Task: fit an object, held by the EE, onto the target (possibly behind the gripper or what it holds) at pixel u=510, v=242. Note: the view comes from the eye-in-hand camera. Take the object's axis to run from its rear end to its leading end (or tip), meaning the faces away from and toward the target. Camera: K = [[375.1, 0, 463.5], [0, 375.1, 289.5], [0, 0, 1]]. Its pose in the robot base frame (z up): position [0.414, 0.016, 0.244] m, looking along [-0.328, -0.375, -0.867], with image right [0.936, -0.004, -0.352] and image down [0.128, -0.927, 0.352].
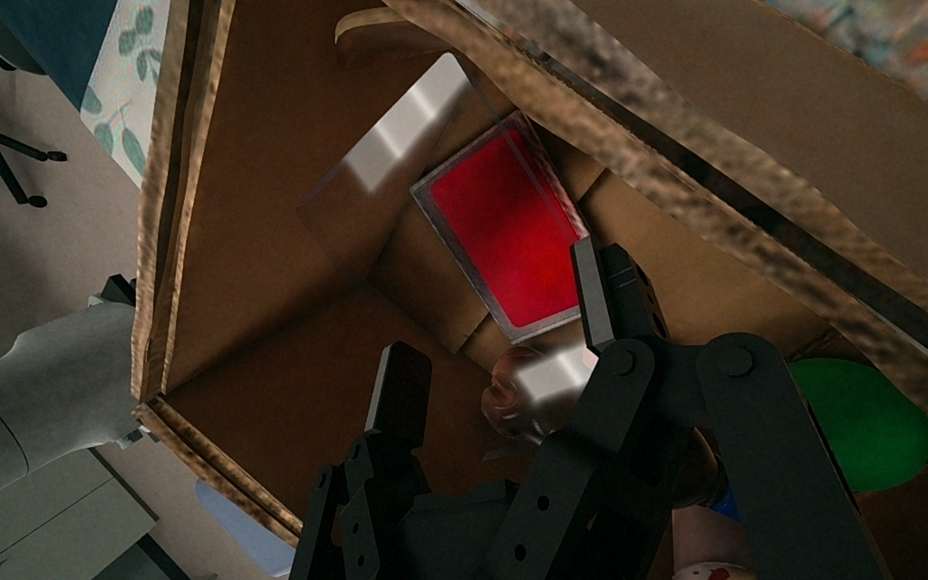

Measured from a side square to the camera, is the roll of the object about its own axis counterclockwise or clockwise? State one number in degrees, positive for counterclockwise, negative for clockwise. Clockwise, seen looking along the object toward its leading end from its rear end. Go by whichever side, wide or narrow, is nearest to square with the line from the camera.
-11.3
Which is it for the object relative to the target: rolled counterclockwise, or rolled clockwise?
counterclockwise
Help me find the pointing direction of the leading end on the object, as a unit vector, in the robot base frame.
[0.06, 0.03, -1.00]
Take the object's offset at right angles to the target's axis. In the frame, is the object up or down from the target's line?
It's up from the line in the frame.
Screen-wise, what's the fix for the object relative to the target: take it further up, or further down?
Take it further down on the screen.
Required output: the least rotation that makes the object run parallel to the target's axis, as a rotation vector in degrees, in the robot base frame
[-1, 4, 0]
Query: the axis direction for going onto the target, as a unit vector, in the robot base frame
[0.00, 0.00, -1.00]
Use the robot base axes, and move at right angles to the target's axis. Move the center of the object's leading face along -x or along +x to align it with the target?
-x
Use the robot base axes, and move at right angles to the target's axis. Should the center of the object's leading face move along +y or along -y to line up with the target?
-y
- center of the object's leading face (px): (467, 294)
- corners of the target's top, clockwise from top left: (412, 191), (513, 114), (618, 298), (507, 344)
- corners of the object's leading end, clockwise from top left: (453, 45), (678, 406), (477, 455), (305, 207)
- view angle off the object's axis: 33.5 degrees
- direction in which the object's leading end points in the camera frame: [0.41, -0.37, 0.83]
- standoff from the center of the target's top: 105 mm
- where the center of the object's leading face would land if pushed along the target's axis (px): (527, 231)
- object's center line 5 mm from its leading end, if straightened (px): (462, 299)
